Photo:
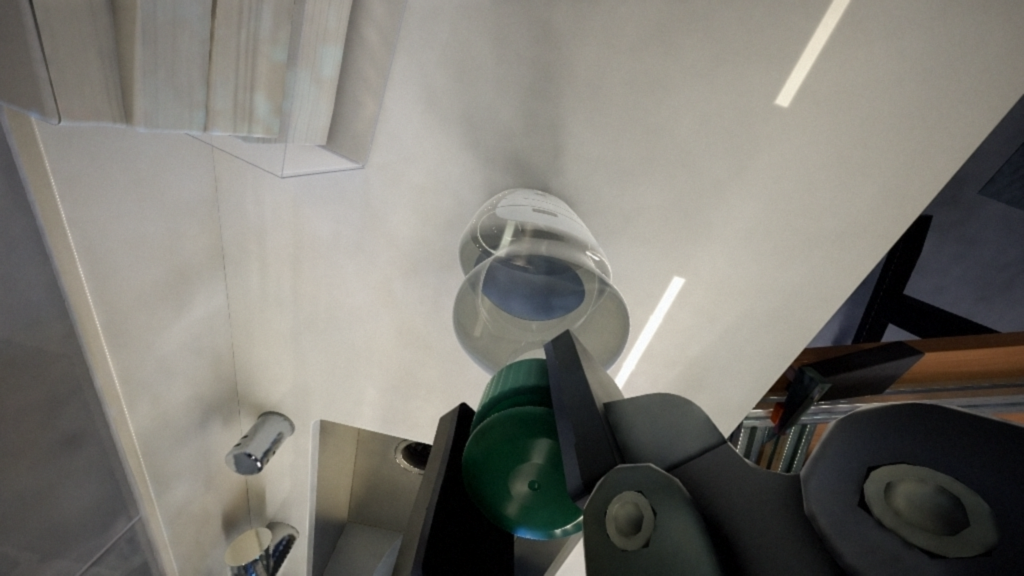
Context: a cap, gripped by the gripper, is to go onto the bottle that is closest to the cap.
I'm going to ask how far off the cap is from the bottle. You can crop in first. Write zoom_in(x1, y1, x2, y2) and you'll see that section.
zoom_in(440, 300, 710, 570)
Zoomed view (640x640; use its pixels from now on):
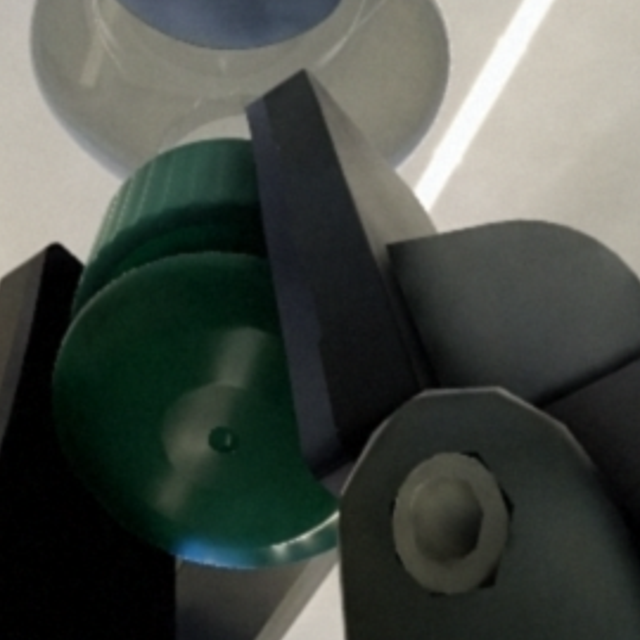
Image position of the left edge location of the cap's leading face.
(96, 268)
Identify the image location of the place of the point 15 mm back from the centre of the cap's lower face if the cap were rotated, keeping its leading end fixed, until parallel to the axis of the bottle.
(241, 401)
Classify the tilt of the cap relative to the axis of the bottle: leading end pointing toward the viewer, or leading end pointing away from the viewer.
Away
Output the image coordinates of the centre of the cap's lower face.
(234, 267)
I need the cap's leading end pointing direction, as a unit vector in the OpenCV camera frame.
[0.12, -0.22, 0.97]
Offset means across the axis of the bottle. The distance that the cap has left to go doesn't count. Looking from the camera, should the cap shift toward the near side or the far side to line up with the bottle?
Far side
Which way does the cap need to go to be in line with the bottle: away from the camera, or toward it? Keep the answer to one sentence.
It needs to go away from the camera.
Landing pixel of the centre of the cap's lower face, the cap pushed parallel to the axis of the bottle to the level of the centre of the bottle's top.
(228, 159)
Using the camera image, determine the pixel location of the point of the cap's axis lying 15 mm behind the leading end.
(227, 372)
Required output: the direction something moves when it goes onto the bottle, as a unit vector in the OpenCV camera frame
[0.03, -0.42, 0.91]
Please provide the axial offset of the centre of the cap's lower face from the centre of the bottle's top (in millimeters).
17.4
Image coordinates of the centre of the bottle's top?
(248, 169)
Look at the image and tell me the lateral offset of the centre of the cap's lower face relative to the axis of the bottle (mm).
3.0
